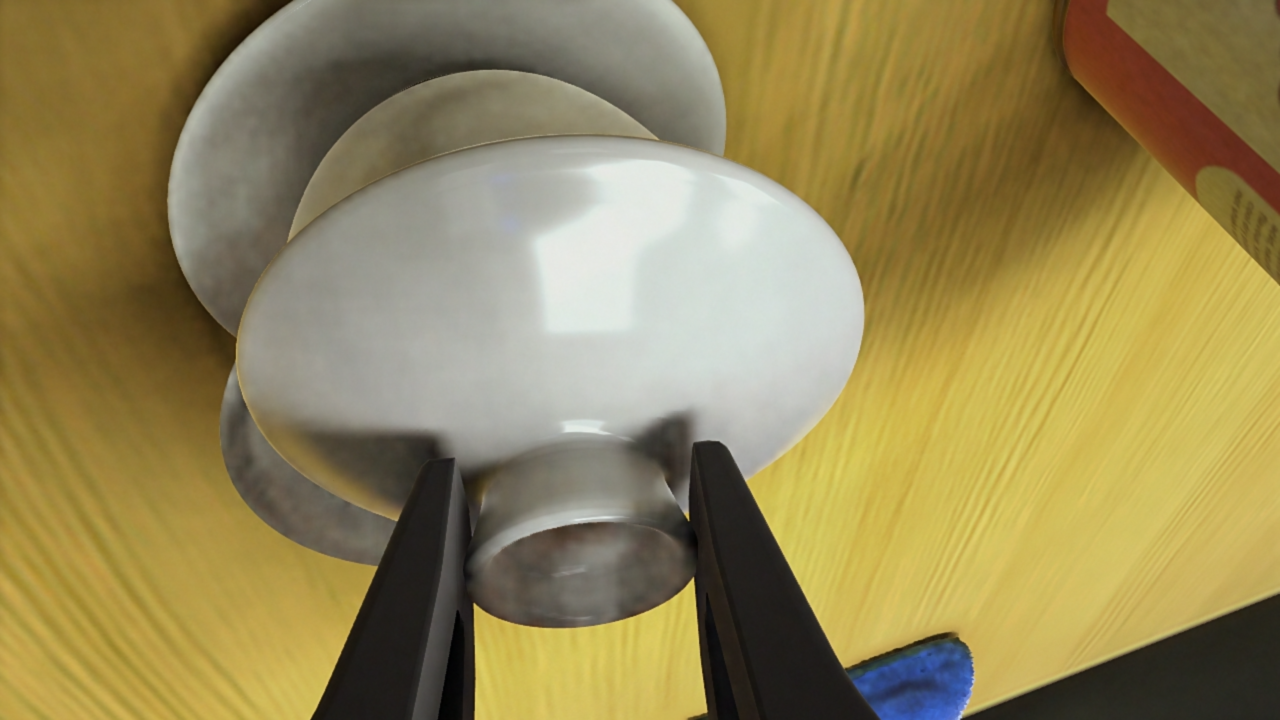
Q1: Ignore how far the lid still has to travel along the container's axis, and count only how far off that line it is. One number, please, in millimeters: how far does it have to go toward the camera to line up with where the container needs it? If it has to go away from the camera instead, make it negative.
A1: -19.8 mm
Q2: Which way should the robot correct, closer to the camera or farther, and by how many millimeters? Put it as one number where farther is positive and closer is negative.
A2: +19.8 mm
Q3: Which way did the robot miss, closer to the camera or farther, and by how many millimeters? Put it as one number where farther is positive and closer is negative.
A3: -19.8 mm
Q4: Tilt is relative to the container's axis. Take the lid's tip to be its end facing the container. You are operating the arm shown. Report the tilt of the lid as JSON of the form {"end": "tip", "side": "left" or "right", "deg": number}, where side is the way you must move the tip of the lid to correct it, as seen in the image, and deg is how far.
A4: {"end": "tip", "side": "left", "deg": 13}
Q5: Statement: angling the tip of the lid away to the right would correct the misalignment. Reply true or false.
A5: false
